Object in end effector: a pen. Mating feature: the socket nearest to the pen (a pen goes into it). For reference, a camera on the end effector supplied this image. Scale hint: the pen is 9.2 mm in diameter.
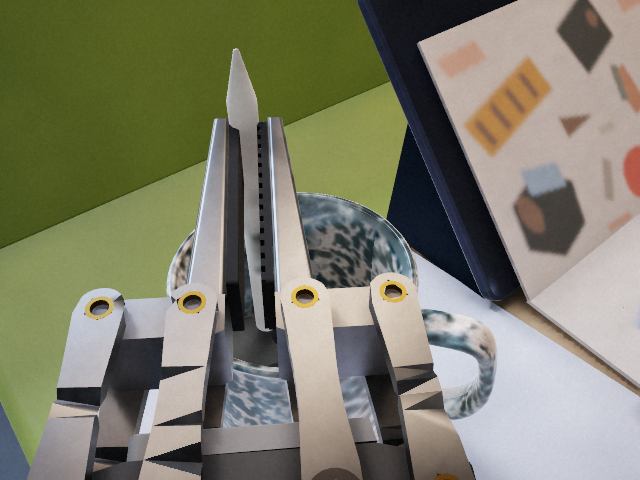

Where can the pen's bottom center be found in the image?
[266, 325]
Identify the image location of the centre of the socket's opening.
[287, 334]
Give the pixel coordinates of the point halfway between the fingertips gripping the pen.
[250, 150]
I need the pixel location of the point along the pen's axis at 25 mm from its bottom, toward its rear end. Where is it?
[262, 289]
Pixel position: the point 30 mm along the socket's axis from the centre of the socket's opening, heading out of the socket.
[283, 286]
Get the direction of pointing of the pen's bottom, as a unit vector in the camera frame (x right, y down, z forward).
[0.00, 0.69, 0.73]
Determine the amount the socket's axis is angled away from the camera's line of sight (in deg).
38
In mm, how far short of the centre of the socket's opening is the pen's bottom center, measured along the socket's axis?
2 mm
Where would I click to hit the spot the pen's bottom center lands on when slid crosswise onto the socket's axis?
[286, 331]
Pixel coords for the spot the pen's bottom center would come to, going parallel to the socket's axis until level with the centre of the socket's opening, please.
[267, 328]
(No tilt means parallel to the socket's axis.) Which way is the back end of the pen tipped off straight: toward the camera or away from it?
The back end is tipped toward the camera.
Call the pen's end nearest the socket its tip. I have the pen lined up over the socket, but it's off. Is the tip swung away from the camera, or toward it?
Away from the camera.
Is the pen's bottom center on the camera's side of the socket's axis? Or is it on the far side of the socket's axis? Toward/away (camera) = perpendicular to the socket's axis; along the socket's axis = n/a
far side
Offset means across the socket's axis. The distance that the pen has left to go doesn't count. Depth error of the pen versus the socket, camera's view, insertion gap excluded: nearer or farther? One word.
farther
